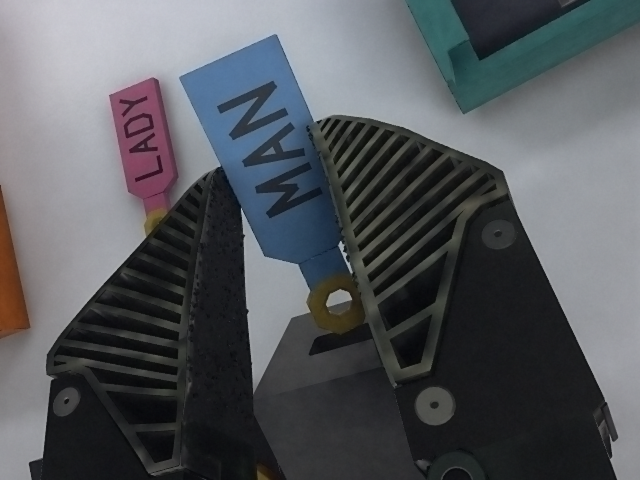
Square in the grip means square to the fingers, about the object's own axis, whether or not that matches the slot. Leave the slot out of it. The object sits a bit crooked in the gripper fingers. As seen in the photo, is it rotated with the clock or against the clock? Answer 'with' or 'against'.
against
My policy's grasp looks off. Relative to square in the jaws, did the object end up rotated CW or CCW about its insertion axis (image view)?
CCW
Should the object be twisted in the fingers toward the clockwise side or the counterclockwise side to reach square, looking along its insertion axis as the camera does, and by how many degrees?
the clockwise side, 16 degrees
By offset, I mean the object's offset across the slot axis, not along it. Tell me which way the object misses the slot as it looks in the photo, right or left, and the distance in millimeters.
Right, 1.7 millimeters
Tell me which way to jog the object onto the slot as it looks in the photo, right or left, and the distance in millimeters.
Left, 1.7 millimeters
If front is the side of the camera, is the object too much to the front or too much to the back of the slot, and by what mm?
Too much to the front, 5.9 mm.
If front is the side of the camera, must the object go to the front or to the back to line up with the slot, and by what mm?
To the back, 5.9 mm.
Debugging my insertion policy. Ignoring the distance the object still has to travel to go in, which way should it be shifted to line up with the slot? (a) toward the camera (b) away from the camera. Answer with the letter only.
b
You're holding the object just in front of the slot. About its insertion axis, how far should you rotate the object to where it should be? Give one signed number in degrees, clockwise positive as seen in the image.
+23°
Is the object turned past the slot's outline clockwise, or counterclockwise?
counterclockwise
